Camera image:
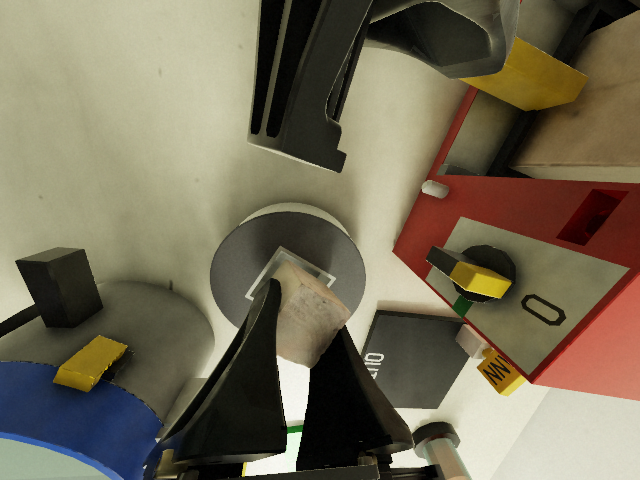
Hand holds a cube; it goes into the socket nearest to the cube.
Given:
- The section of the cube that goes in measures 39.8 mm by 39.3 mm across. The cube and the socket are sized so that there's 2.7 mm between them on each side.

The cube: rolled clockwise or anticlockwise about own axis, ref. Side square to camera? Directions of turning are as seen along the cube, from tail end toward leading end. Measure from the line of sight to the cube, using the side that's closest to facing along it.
Anticlockwise

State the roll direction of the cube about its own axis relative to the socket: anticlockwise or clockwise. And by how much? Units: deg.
Clockwise, 7 degrees

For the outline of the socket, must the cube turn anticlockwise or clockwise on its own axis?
Anticlockwise

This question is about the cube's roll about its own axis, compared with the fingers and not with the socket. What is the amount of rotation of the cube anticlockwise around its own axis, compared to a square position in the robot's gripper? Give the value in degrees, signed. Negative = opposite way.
-6

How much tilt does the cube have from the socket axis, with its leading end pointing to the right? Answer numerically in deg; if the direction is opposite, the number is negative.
-15

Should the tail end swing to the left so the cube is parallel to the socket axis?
Yes

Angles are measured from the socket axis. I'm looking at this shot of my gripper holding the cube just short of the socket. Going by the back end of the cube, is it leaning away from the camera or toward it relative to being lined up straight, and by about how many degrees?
Toward the camera, 10°

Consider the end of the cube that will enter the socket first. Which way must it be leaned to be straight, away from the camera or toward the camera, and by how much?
Toward the camera, 10°

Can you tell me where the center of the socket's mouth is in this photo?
[290, 287]

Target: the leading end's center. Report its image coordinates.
[290, 293]

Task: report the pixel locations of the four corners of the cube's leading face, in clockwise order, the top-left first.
[285, 257], [325, 283], [294, 326], [249, 305]

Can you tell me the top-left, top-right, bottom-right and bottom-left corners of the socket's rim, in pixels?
[280, 249], [331, 279], [299, 319], [249, 295]

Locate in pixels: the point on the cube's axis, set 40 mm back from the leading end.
[306, 329]

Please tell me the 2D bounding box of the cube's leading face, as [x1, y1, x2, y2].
[249, 257, 325, 326]

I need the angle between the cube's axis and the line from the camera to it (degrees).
31 degrees

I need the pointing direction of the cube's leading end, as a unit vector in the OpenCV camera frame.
[-0.36, -0.21, 0.91]

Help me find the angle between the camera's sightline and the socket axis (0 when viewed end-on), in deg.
35 degrees

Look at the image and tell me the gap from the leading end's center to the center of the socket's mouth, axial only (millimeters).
8.0 mm

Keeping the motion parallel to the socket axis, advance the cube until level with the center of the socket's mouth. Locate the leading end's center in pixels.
[290, 287]
